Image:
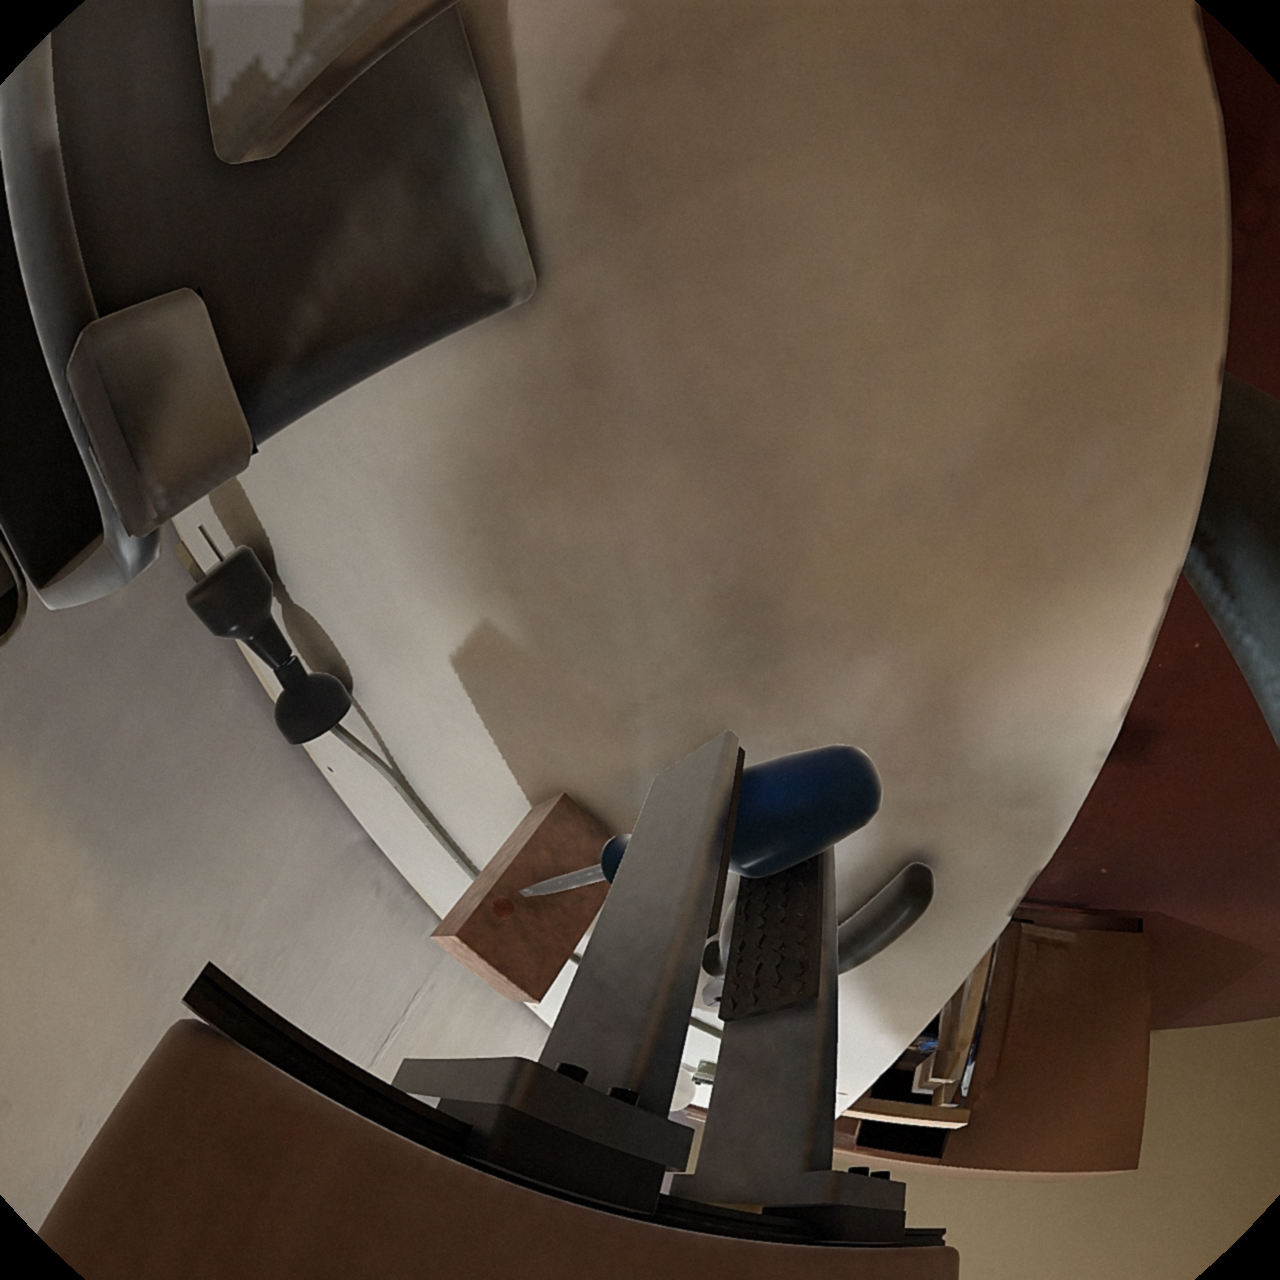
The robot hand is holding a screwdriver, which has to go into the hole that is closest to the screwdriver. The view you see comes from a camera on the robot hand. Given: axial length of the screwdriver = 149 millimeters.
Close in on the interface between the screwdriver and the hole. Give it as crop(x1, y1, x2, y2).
crop(470, 830, 580, 940)
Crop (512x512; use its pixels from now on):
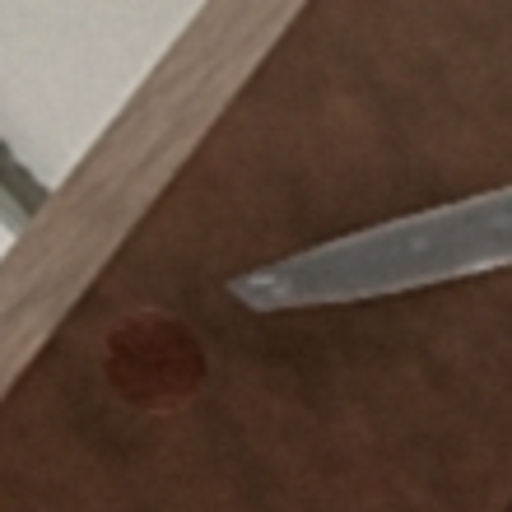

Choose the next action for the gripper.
Shift the screwdriver 4 mm down in the image and 9 mm towards the camera. Then push it straight in.

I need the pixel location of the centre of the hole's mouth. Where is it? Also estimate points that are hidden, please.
(155,361)

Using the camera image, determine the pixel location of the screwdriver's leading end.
(244,296)

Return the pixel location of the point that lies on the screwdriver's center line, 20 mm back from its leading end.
(363,264)

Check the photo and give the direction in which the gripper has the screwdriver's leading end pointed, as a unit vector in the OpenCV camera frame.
[-0.61, 0.47, 0.64]

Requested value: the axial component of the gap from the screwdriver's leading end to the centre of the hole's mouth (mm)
1

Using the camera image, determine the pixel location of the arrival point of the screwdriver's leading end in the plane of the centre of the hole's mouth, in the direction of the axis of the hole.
(238,297)
